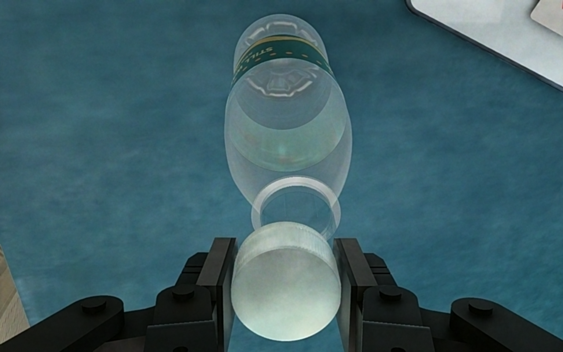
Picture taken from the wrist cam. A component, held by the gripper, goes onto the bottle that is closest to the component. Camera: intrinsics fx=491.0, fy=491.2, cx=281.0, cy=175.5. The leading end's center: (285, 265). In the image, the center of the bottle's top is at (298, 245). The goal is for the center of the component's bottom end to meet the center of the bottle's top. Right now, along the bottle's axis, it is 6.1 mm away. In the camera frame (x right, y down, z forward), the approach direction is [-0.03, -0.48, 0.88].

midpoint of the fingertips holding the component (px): (285, 274)
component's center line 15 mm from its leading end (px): (286, 293)
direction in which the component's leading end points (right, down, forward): [-0.01, -0.35, 0.94]
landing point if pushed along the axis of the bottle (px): (284, 253)
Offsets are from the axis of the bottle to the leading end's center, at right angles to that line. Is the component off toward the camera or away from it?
away
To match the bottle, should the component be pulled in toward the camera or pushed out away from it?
Pulled in
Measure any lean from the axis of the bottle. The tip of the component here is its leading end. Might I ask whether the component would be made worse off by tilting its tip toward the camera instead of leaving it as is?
No
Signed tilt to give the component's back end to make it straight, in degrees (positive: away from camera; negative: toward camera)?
+8.1°
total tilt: 8.2 degrees
